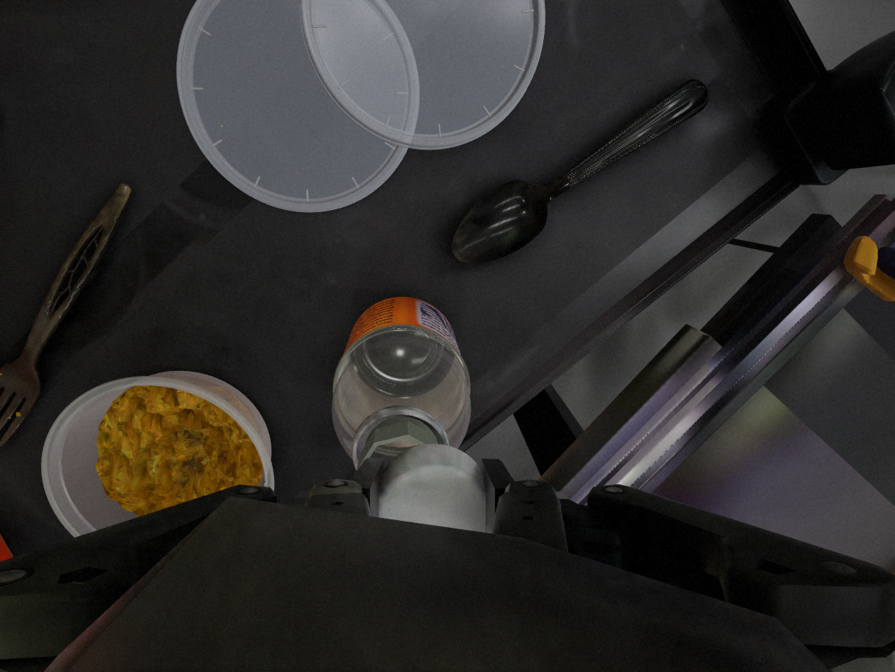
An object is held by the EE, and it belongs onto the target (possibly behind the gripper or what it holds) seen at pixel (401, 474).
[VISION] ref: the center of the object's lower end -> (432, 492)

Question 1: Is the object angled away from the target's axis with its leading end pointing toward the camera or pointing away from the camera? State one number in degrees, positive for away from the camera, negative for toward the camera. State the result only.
0
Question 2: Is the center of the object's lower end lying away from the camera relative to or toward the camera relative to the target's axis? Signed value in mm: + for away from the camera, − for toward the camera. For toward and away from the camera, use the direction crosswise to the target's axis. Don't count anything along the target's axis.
+1.9
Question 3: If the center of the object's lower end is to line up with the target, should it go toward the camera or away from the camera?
Toward
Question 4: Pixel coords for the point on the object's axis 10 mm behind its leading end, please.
(433, 511)
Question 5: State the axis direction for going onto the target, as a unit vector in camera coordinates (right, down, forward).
[-0.07, -0.28, 0.96]
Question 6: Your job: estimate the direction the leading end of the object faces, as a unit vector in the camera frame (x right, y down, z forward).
[-0.05, -0.28, 0.96]
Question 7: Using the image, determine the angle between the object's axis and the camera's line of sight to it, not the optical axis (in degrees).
33°
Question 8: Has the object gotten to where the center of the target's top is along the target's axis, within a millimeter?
No
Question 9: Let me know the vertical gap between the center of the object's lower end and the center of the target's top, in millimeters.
8.6 mm
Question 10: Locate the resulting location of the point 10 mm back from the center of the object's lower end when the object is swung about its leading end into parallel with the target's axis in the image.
(433, 511)
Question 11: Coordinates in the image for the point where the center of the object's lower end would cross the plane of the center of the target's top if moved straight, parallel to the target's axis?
(431, 478)
